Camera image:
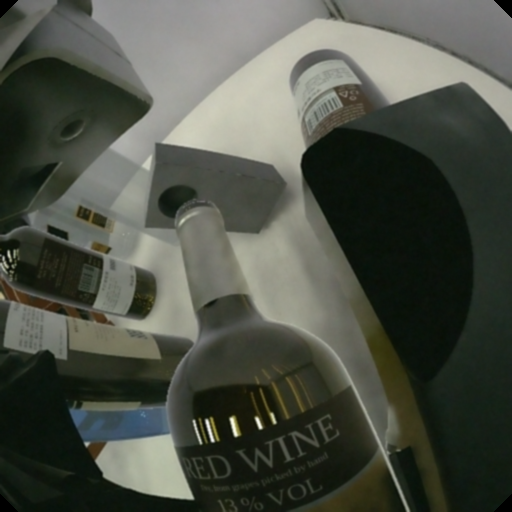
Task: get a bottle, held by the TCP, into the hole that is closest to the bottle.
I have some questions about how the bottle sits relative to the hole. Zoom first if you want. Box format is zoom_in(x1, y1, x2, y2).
zoom_in(30, 130, 340, 440)
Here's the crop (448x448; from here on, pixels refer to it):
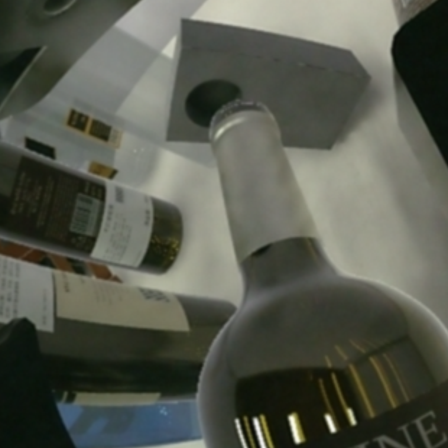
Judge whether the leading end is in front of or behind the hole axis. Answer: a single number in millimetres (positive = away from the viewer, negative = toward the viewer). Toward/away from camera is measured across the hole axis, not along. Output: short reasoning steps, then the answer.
Leading end at [240, 122], hole at [214, 104]
Gap along the axis ≈ 25.3 mm
Pushed straight in, it lands at [232, 89]
Its miss has a component of 10.6 px toward the viewer
Scale that way ≈ 1.59 px/mm
Offset = 10.6 / 1.59 = 6.7 mm
Answer: -6.7
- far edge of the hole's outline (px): [219, 126]
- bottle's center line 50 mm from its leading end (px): [268, 216]
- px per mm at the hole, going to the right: 2.0
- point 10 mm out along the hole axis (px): [216, 117]
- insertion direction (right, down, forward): [-0.33, -0.76, 0.56]
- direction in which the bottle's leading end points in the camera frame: [-0.34, -0.76, 0.55]
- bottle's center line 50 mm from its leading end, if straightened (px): [266, 216]
